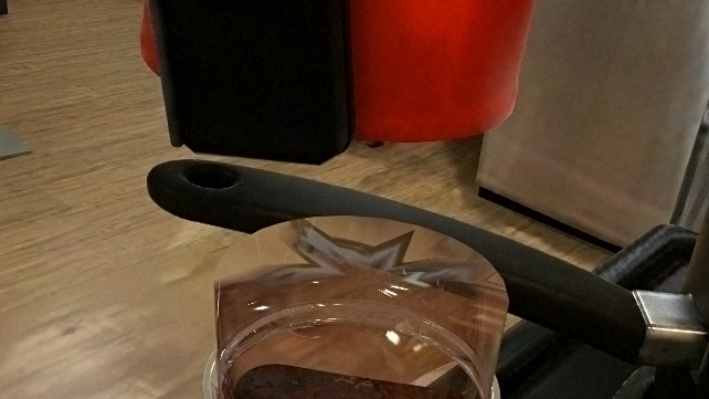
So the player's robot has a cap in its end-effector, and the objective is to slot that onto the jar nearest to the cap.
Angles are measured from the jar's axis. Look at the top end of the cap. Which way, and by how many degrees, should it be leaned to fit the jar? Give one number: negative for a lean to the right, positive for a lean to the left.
+2°

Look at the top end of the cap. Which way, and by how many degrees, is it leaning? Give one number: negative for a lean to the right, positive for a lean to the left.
-2°

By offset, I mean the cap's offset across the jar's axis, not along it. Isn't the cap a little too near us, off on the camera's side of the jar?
No

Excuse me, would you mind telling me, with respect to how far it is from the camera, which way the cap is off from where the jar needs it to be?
Too far from the camera

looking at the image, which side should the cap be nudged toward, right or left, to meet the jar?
right

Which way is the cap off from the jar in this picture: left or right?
left

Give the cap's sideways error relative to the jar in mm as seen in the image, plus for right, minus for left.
-8.0 mm
